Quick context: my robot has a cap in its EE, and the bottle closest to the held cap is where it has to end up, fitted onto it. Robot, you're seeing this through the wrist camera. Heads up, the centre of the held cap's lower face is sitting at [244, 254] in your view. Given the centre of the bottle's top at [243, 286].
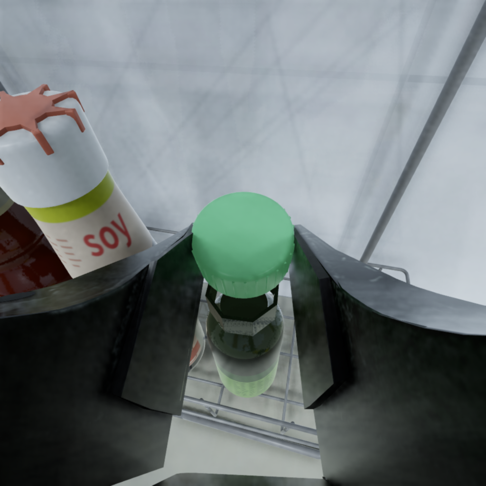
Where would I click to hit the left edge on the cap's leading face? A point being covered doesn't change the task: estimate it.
[197, 257]
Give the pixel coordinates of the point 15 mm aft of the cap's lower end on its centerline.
[242, 235]
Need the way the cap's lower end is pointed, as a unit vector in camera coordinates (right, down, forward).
[0.04, 0.48, 0.87]
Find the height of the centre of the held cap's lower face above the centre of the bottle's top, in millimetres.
11.4 mm
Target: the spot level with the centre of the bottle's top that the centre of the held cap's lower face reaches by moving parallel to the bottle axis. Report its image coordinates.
[245, 269]
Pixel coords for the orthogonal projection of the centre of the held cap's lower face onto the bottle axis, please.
[242, 271]
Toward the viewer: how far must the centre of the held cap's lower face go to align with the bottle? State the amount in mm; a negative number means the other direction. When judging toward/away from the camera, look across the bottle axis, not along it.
8.0
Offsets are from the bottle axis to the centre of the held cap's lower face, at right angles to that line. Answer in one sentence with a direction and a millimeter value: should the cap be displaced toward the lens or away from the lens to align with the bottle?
It should be displaced 8.0 mm toward the lens.
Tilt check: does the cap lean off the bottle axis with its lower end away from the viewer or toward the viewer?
Away
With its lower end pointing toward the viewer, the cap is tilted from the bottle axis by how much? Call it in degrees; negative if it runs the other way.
-9
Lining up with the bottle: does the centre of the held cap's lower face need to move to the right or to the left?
Left
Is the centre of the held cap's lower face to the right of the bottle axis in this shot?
Yes
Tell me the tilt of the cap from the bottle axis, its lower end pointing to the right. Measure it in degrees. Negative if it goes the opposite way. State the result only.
1
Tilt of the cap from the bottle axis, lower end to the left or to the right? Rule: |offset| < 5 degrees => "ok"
ok
